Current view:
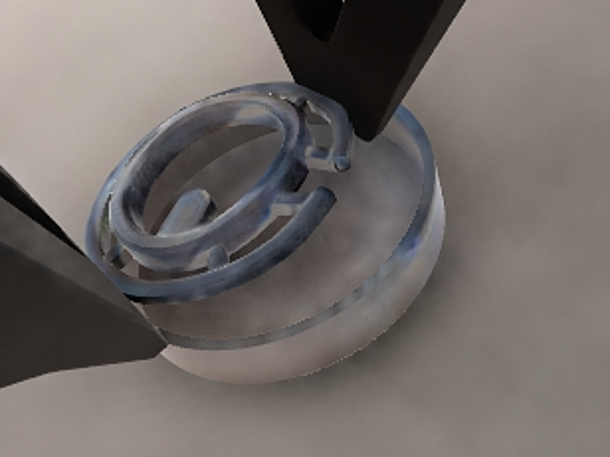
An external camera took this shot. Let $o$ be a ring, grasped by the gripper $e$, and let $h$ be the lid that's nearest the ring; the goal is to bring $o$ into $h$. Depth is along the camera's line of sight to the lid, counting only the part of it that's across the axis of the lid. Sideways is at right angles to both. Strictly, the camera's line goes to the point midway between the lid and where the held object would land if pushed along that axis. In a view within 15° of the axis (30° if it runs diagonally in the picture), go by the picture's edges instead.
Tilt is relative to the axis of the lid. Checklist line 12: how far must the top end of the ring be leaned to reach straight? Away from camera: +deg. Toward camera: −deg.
-6°
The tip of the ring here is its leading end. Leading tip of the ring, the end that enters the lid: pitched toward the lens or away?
Toward the lens
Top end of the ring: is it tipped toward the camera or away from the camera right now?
away
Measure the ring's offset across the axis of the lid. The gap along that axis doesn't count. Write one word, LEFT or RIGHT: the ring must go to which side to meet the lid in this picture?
RIGHT
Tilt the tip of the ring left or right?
Left
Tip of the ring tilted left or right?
Right
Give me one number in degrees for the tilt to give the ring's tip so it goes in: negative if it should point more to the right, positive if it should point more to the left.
+2°
